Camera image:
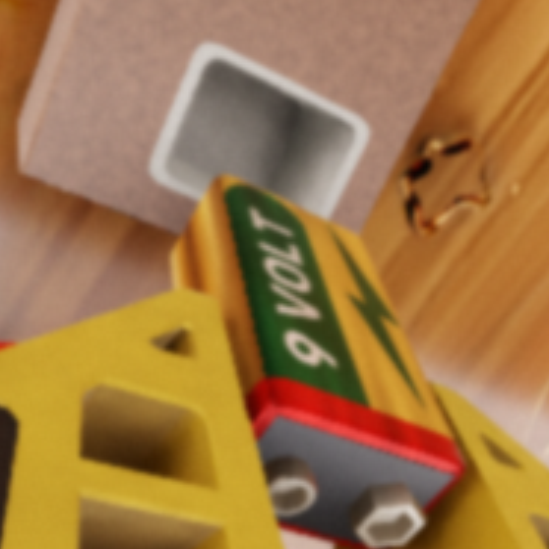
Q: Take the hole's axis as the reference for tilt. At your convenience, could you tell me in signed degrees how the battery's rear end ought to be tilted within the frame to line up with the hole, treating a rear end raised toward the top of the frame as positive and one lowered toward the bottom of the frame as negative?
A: +13.4°
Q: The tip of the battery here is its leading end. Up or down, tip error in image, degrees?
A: Up 13.4°
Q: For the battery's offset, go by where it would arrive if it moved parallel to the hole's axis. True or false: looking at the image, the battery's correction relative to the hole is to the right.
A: True
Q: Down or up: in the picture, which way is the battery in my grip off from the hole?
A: down
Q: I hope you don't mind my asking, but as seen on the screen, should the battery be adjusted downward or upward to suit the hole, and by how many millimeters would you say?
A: Upward, 8.7 mm
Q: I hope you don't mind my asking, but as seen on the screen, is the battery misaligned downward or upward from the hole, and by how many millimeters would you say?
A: Downward, 8.7 mm
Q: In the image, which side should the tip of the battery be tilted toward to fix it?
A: Left
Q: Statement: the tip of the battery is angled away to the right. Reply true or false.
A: true
